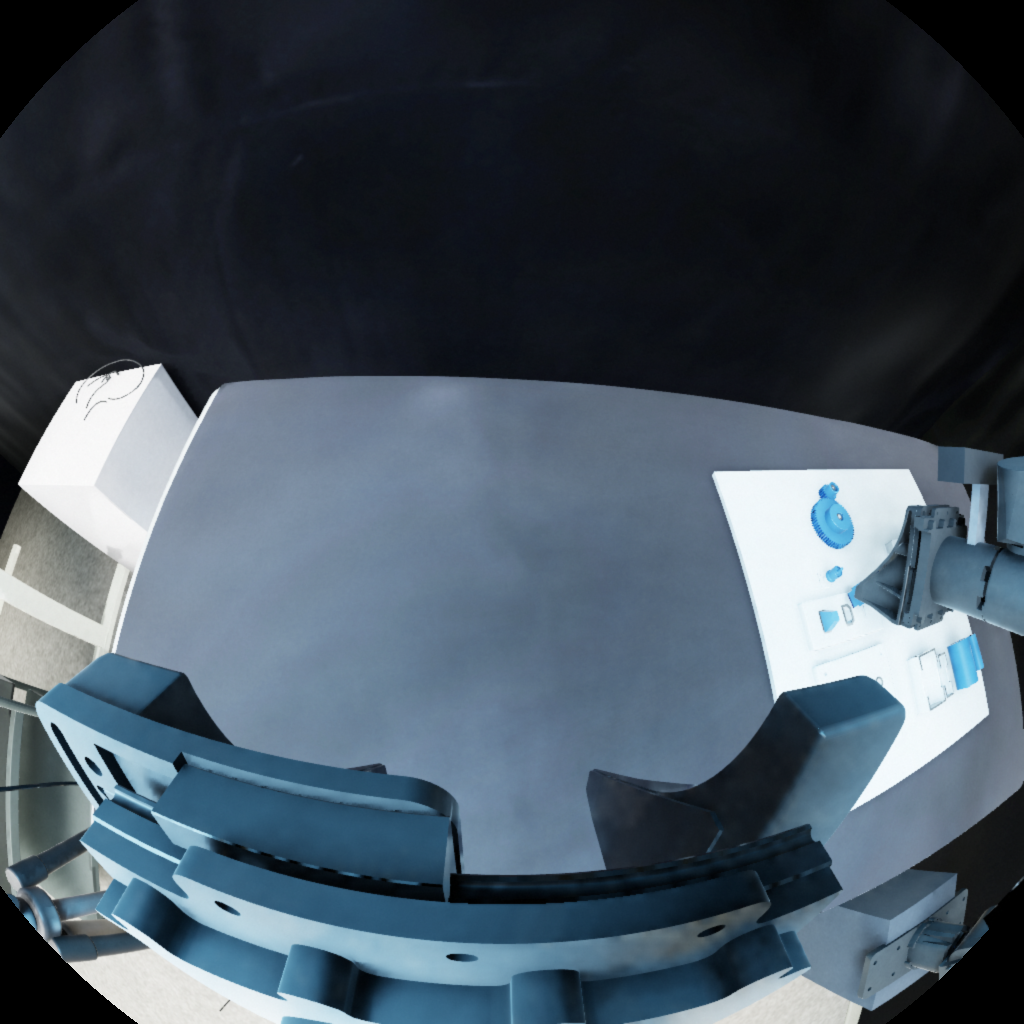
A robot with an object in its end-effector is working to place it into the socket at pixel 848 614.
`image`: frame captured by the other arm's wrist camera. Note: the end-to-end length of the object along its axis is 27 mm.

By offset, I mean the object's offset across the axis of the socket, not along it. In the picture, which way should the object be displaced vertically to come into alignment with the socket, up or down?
Down
